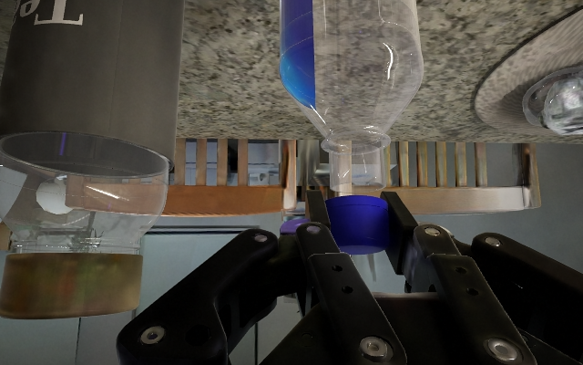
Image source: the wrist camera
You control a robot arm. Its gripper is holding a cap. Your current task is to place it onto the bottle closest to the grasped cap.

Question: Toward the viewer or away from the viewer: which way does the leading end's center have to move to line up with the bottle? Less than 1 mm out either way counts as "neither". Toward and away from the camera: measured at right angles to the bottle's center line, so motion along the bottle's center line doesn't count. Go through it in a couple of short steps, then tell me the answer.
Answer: Leading end at [352, 205], bottle at [357, 187]
Gap along the axis ≈ 8.7 mm
Pushed straight on, it lands at [351, 186]
Its miss has a component of 1.3 px toward the viewer
Scale that way ≈ 0.47 px/mm
Offset = 1.3 / 0.47 = 2.8 mm
=> Away
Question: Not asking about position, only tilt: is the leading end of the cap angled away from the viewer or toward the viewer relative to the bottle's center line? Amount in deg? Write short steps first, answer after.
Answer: If it were straight, the cap would be seen about 80° from end-on
It's seen about 73° from end-on
Its rear end leans 80 - 73 = 7° toward the viewer, so its leading end points away from the viewer
=> 7° away
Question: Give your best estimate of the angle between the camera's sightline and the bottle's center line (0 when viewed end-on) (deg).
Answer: 78
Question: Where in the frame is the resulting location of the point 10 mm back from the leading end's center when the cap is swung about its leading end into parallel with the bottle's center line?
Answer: [354, 228]
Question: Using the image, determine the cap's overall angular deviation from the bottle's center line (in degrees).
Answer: 8
